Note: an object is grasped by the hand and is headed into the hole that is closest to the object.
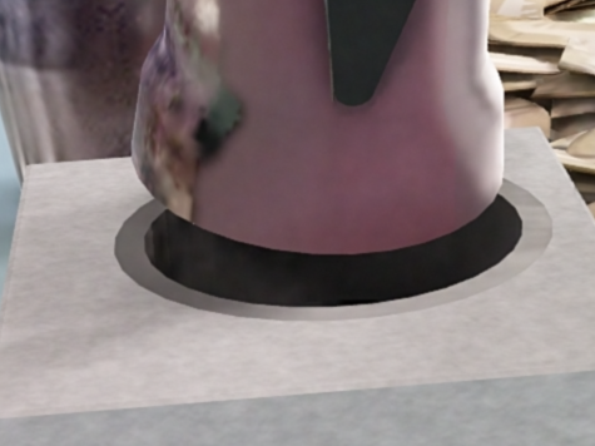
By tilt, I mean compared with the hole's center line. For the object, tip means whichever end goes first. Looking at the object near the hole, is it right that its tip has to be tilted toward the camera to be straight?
Yes
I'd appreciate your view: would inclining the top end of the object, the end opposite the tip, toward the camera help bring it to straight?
No
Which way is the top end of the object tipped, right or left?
It's tipped right.
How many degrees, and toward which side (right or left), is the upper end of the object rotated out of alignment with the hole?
6.1° to the right
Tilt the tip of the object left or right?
Right
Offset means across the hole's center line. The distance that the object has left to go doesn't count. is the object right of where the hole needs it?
no
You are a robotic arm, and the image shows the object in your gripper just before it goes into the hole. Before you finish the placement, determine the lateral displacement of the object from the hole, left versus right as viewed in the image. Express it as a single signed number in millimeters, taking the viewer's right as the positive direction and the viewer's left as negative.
-2.4 mm
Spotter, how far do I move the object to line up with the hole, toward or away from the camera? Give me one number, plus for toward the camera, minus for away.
+2.9 mm
